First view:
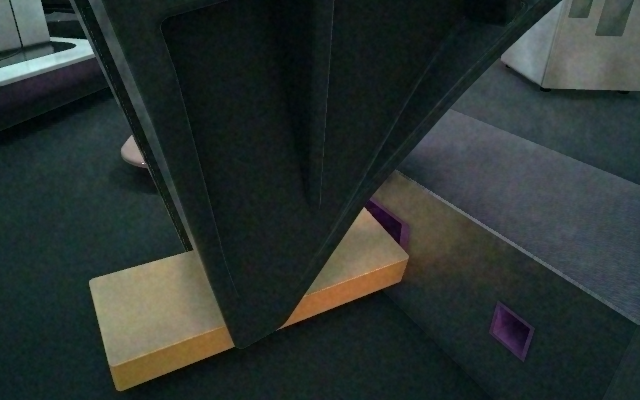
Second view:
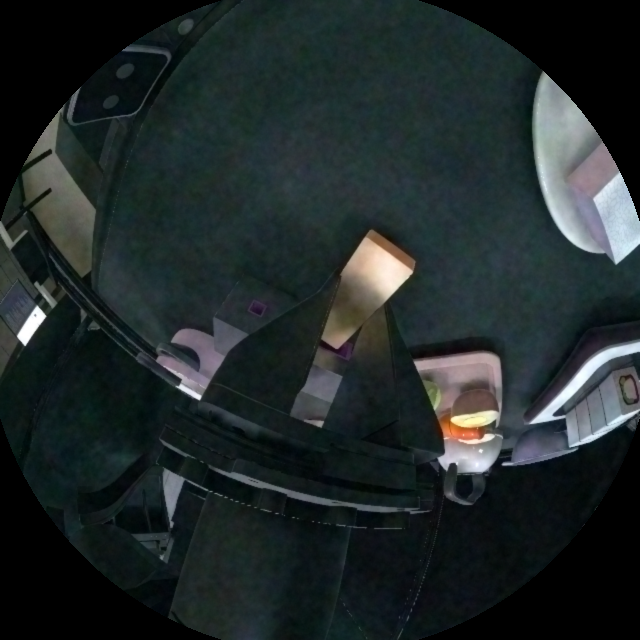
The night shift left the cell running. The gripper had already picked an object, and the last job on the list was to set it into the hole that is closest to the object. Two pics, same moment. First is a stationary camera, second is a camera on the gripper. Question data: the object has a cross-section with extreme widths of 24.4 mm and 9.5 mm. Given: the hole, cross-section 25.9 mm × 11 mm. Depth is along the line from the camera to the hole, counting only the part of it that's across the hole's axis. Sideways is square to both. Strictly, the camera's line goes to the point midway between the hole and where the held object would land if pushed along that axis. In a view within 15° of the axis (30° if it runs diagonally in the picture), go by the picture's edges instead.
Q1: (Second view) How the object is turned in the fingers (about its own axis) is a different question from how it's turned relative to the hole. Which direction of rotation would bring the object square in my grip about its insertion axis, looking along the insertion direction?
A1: Counterclockwise

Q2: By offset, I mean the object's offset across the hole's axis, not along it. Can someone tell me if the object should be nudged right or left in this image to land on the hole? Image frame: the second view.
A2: It should be nudged right.

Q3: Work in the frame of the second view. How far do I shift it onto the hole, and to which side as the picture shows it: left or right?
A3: 6.7 mm to the right

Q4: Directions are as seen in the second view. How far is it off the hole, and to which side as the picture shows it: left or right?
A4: 6.7 mm to the left

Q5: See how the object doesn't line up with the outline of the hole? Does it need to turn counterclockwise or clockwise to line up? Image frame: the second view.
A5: counterclockwise

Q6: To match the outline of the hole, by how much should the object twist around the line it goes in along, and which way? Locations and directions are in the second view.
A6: Anticlockwise, 11°.

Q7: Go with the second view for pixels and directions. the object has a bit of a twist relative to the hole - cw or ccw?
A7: cw

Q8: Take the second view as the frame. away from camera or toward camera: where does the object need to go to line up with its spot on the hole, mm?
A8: toward camera, 1.4 mm

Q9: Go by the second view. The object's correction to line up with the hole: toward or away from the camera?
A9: Toward

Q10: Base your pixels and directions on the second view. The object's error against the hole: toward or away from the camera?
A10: Away
